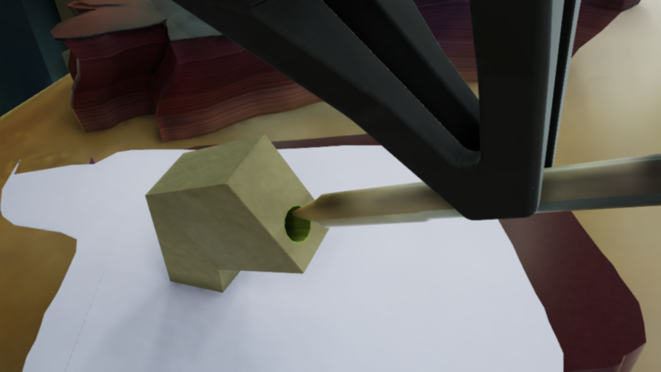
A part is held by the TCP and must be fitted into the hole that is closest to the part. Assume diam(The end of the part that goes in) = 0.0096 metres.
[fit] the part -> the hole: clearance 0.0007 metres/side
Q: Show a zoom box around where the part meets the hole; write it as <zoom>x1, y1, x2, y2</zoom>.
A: <zoom>260, 180, 380, 300</zoom>
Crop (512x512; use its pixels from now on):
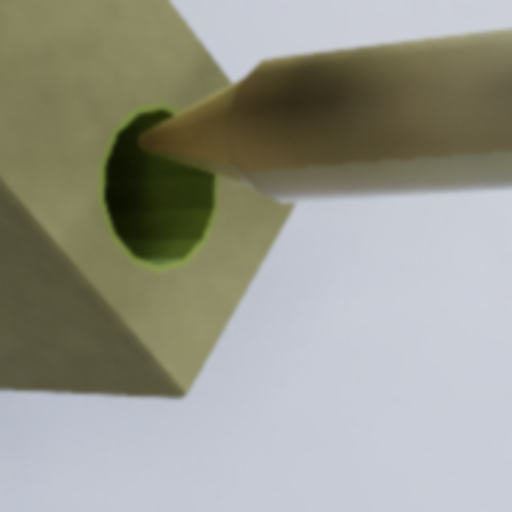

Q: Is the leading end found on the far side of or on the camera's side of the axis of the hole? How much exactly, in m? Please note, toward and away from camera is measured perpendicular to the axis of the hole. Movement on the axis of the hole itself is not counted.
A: 0.0022 m to the camera's side

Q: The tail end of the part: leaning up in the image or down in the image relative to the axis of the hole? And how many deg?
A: 1° up

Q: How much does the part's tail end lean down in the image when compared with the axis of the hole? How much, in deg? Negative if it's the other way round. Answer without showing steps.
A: -1

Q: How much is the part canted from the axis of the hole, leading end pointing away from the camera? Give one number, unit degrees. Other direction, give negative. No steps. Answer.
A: 1

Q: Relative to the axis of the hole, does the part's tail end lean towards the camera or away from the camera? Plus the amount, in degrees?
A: 1° towards
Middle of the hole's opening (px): (161, 187)
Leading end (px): (143, 142)
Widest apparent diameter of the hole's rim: 154 px
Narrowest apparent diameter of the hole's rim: 109 px
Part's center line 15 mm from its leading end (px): (303, 127)
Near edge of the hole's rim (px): (103, 191)
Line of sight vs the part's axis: 43°
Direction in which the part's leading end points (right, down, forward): [-0.74, 0.10, 0.67]
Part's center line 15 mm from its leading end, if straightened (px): (305, 131)
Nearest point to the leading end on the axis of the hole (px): (168, 186)
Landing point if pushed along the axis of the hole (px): (136, 142)
